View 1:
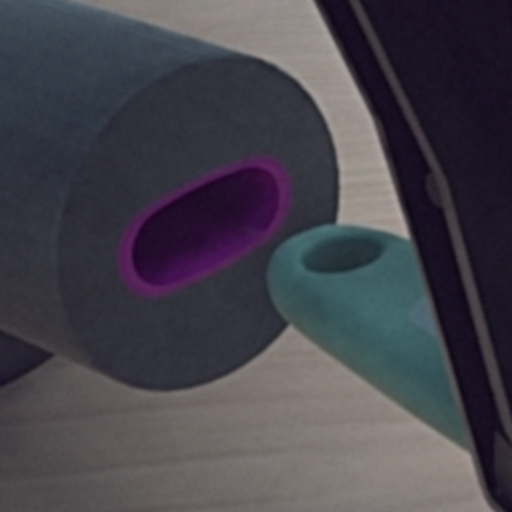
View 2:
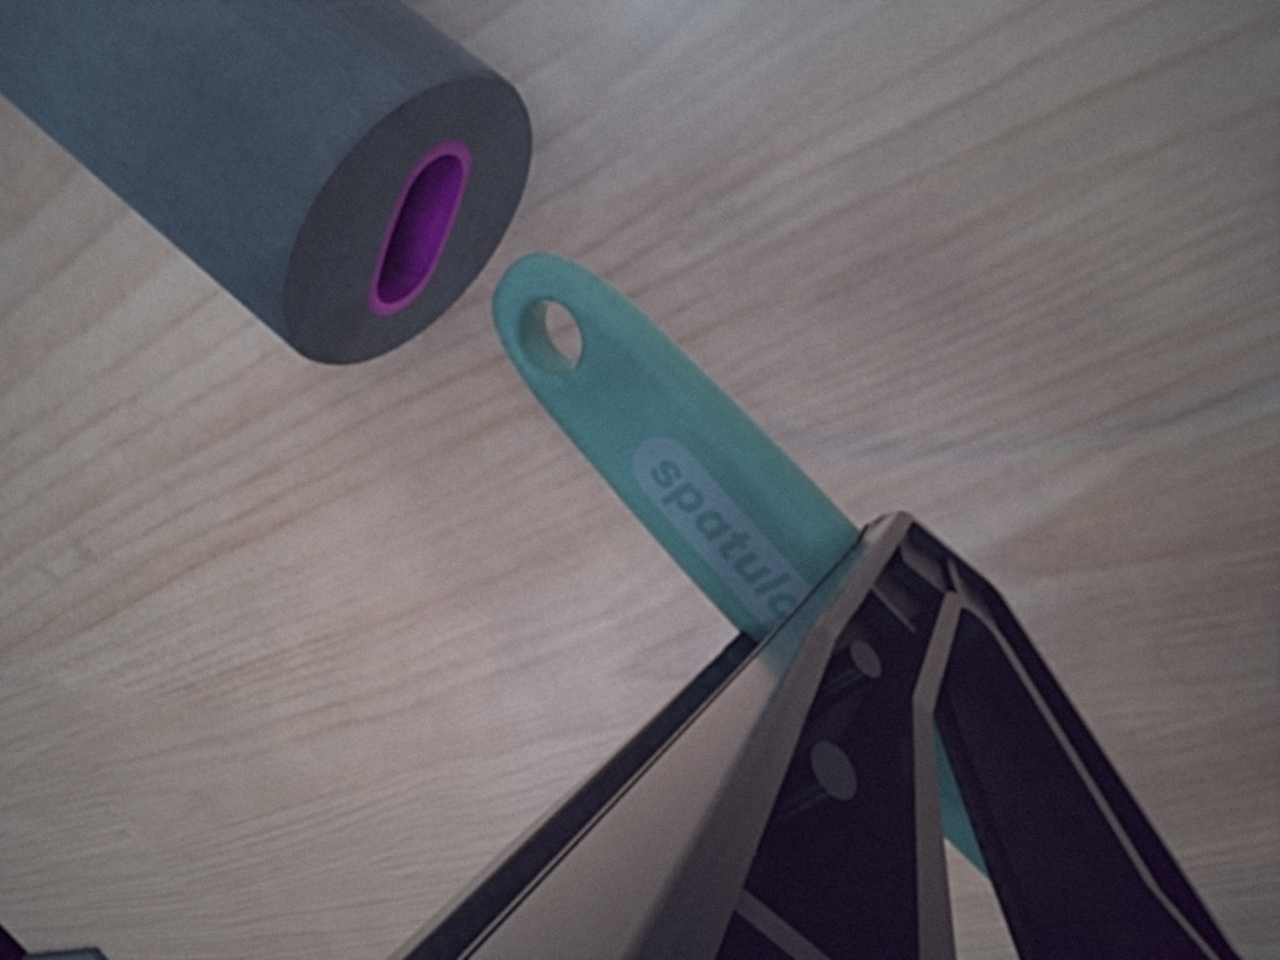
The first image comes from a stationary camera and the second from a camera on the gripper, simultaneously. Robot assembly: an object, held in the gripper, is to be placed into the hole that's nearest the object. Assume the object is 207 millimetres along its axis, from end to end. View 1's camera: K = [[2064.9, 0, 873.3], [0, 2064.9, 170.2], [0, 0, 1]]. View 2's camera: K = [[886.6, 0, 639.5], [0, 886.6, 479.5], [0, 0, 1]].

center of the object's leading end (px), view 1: [299, 251]
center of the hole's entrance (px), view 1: [208, 225]
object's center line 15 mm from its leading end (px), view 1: [386, 302]
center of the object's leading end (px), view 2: [507, 272]
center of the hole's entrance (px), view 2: [419, 232]
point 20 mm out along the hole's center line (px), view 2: [563, 350]
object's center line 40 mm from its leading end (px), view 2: [781, 564]
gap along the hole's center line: 10.5 mm
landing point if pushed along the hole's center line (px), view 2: [433, 211]
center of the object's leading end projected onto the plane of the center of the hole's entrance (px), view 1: [228, 224]
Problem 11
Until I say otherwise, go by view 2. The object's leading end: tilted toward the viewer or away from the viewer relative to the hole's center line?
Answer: toward
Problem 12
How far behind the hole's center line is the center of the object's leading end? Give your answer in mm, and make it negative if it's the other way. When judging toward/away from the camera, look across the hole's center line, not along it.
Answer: -0.4
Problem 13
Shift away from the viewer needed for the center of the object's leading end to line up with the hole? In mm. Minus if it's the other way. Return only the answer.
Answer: +0.4
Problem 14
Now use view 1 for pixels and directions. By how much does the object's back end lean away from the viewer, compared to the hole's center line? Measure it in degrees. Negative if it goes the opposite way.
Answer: -7
